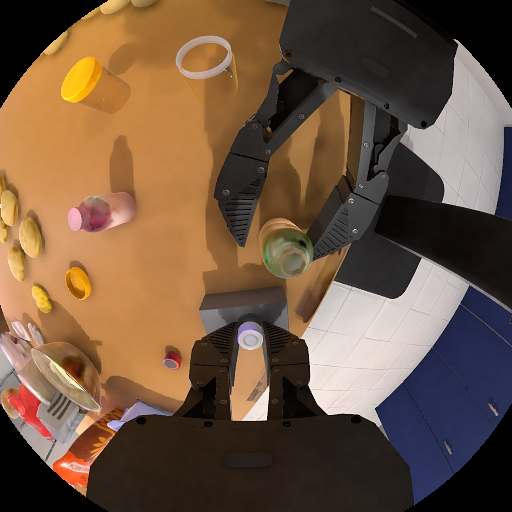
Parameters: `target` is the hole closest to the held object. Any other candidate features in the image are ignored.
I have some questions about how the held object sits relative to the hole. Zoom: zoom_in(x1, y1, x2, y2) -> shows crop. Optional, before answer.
zoom_in(210, 270, 310, 370)
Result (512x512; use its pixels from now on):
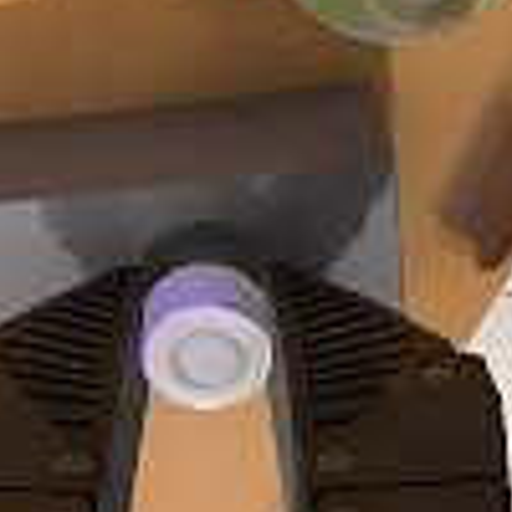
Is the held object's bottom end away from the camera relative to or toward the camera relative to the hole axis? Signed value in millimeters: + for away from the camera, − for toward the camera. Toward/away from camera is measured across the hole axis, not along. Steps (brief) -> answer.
Leading end at x=205, y=314, hole at x=203, y=273
Gap along the axis ≈ 5.0 mm
Pushed straight in, it lands at x=205, y=297
Its miss has a component of 24.1 px away from the camera
Scale that way ≈ 4.08 px/mm
Offset = 24.1 / 4.08 = 5.9 mm
=> +5.9
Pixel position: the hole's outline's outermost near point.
x=203, y=221
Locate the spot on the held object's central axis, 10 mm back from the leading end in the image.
x=206, y=343
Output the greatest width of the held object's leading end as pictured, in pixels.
124 px
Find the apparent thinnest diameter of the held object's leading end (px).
103 px
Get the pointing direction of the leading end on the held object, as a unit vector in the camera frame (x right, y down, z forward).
[-0.04, -0.18, 0.98]
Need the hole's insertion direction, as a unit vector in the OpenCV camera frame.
[-0.02, -0.32, 0.95]
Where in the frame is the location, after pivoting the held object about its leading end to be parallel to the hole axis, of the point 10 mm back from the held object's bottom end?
x=205, y=349
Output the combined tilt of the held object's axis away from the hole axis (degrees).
8°
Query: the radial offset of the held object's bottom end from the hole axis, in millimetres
5.9 mm
